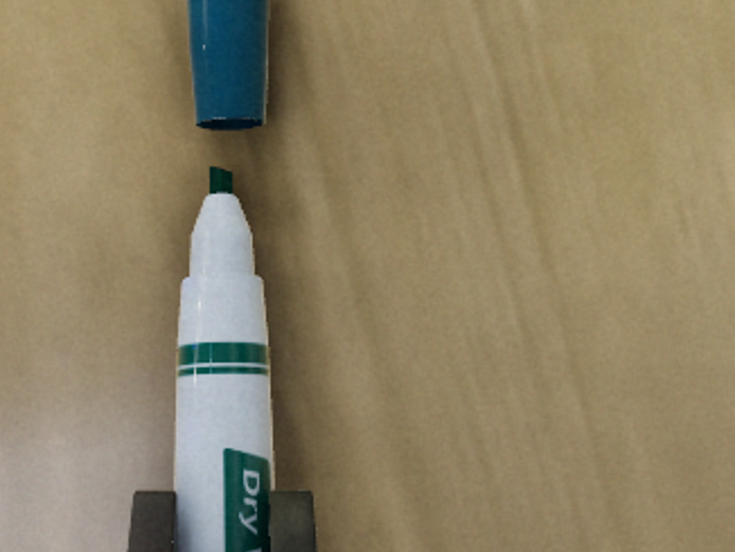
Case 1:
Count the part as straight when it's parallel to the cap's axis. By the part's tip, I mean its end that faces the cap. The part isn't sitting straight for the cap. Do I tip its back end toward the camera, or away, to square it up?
Away
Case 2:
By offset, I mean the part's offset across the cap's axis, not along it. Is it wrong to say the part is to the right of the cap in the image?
Yes
